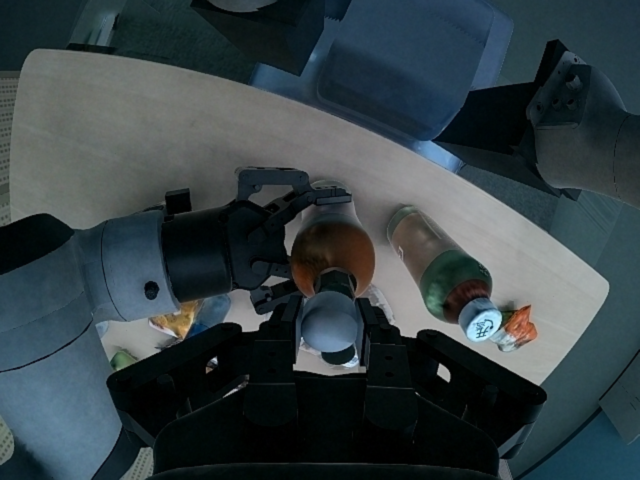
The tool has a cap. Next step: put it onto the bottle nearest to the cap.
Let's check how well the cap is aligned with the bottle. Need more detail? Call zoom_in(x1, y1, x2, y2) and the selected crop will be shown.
zoom_in(280, 260, 380, 360)
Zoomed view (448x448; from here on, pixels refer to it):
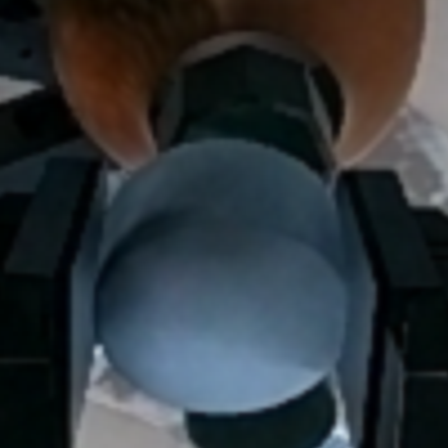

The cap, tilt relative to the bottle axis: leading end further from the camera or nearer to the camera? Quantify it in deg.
Nearer, 0.1 degrees
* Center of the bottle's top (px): [247, 170]
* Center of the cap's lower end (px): [223, 235]
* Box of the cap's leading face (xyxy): [103, 135, 343, 325]
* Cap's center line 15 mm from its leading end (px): [222, 314]
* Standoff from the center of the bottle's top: 16 mm
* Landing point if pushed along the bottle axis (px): [219, 165]
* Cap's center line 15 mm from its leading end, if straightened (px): [227, 313]
